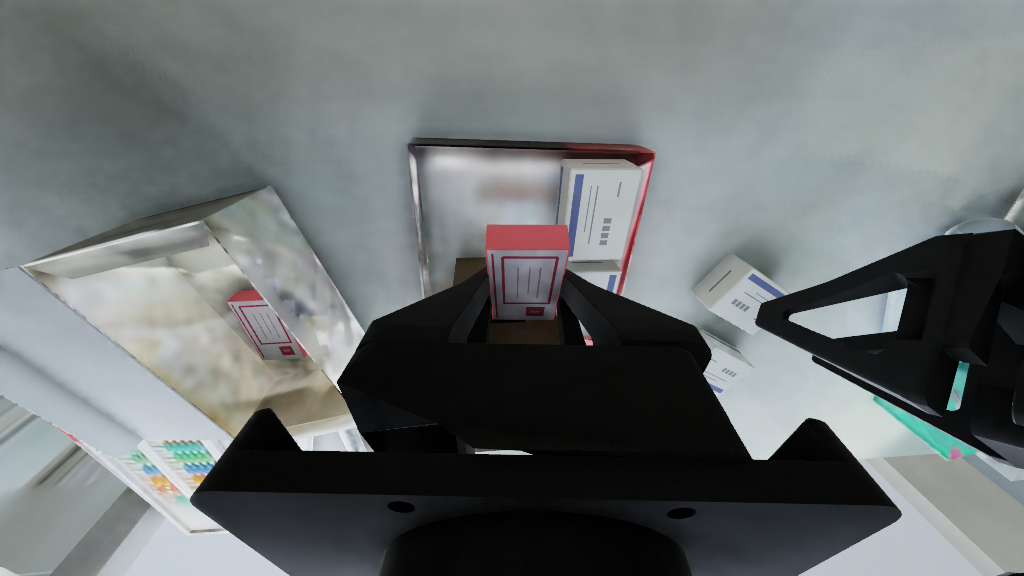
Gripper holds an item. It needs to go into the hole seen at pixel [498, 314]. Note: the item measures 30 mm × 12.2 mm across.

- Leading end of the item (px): (522, 309)
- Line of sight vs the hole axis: 52°
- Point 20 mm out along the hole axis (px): (498, 281)
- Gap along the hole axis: 4.4 mm
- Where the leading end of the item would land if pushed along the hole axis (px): (522, 316)
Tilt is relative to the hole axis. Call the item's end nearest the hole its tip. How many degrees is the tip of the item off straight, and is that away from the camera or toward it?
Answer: 24°, away from the camera
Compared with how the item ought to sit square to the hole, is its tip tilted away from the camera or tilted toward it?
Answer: Away from the camera
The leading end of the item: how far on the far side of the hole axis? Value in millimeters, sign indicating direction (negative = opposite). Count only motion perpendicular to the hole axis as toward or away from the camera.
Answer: -0.3
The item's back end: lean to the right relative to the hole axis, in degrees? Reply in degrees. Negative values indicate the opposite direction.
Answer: -1
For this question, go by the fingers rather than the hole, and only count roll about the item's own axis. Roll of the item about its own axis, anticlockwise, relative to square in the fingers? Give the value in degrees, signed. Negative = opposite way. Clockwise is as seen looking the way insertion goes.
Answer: 1
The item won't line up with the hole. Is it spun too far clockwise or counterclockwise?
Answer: It's spun 5° too far clockwise.
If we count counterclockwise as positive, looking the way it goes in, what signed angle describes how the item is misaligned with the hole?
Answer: -5°
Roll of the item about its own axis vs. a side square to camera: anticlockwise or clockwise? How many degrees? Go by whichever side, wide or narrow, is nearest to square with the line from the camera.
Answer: Anticlockwise, 4°
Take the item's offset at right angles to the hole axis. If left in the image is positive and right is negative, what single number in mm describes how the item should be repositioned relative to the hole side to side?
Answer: +12.4 mm
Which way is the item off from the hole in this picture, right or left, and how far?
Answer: Right, 12.4 mm
